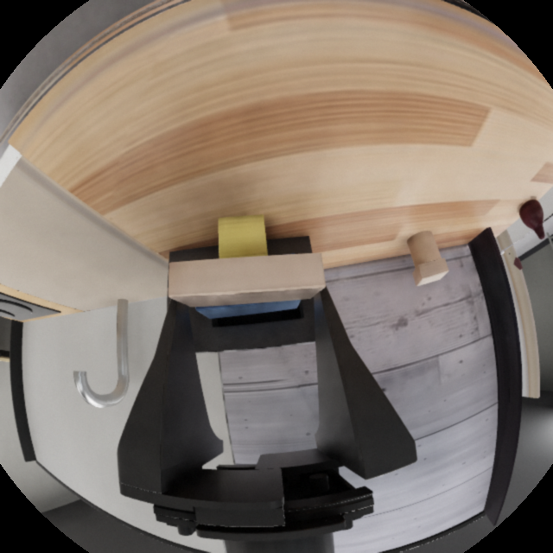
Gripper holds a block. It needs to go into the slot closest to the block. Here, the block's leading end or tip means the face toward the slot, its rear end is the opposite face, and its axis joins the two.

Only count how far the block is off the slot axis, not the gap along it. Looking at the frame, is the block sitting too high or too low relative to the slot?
Too high

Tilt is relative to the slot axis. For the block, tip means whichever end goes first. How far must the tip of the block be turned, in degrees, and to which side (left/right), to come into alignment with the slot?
3 degrees, right

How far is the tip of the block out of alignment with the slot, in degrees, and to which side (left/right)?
3 degrees, left

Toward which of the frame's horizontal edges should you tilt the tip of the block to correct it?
Toward the bottom edge
